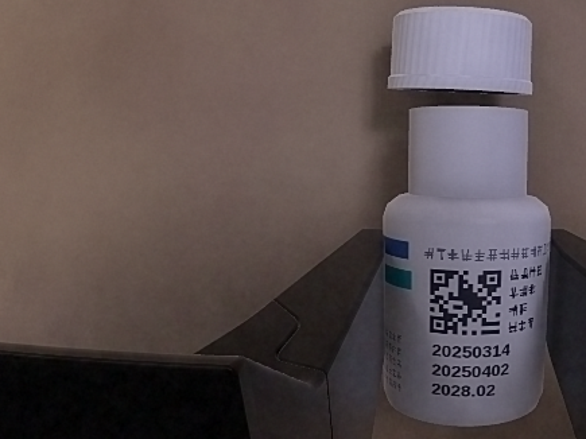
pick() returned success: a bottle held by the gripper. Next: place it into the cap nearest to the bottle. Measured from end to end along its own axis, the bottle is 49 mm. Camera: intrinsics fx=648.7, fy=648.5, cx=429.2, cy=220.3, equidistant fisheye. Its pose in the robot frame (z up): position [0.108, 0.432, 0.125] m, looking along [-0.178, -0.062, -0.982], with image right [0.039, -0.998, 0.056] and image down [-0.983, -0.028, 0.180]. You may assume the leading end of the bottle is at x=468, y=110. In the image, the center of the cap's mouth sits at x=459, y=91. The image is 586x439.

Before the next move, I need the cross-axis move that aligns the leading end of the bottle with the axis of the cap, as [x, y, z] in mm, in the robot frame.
[0.0, 0.7, -7.8]
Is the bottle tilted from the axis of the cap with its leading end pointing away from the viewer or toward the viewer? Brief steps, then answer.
If it were straight, the bottle would be seen about 90° from end-on
It's seen about 86° from end-on
Its back end leans 90 - 86 = 4° toward the viewer, so its leading end points away from the viewer
Answer: away
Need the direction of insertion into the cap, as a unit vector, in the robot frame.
[1.00, 0.00, 0.00]
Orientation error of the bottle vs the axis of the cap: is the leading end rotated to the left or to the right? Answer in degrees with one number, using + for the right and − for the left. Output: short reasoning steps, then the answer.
Leading end at x=468, y=110
30 mm back along its center line: x=465, y=294
If it were straight, that would be at x=459, y=291
The difference has a component of 5.7 px to the right
At about 6.03 px/mm, that's 5.7 / 6.03 = 0.9 mm
Its back end leans asin(0.9 / 30) = 2° that way, so its leading end points to the left
Answer: -2
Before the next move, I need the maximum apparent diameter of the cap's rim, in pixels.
123
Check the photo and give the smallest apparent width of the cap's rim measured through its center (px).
3
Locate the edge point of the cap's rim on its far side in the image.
x=460, y=92
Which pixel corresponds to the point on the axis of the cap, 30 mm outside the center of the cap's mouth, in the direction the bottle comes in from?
x=452, y=261
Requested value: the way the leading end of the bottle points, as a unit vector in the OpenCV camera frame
[0.01, -0.99, -0.10]
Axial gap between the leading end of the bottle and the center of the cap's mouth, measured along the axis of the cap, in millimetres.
3.2 mm
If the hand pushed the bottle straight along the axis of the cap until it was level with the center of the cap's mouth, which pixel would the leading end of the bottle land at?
x=469, y=90
